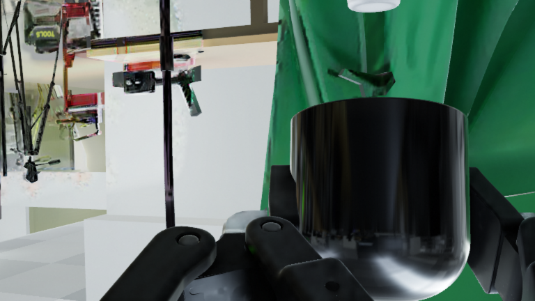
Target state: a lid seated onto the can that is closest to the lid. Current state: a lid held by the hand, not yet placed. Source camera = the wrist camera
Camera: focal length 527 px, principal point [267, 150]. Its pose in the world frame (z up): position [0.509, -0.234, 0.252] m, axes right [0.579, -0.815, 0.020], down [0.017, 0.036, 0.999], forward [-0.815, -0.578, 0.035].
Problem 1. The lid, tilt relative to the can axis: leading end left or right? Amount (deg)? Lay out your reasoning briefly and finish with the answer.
Leading end at [376, 124]
50 mm back along its center line: [376, 290]
If it were straight, that would be at [378, 283]
The difference has a component of 2.1 px left
At about 3.38 px/mm, that's 2.1 / 3.38 = 0.6 mm
Its tail end leans asin(0.6 / 50) = 1° that way, so its leading end points right
Answer: Right, 1 degree
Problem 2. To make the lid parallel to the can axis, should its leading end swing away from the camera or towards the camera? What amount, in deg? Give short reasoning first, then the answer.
If it were straight, the lid would be seen about 89° from end-on
It's seen about 74° from end-on
Its tail end leans 89 - 74 = 15° towards the camera, so its leading end points away from the camera
Answer: Towards, 15 degrees
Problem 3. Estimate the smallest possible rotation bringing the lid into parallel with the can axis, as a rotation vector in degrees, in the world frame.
[12, -10, 0]
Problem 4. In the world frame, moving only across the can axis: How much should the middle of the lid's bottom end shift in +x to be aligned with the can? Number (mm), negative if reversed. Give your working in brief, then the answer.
Move right ≈ -0.4 mm, along [0.73, -0.68, 0.00]
Move away from the camera ≈ -2.8 mm, along [-0.68, -0.73, 0.00]
x: -0.4 × 0.73 + -2.8 × -0.68 = 1.6 mm
Answer: 1.6
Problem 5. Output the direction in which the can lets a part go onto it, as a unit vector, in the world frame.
[0.00, 0.00, -1.00]
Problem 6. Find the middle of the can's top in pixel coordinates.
[373, 7]
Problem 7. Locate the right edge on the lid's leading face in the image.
[467, 123]
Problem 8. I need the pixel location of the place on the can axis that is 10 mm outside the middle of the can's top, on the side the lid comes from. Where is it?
[374, 40]
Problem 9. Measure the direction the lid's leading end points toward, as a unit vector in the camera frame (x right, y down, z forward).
[0.05, -0.97, 0.22]
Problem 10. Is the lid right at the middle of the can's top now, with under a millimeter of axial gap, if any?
No
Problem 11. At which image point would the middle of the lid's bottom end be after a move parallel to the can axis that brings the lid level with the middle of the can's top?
[375, 9]
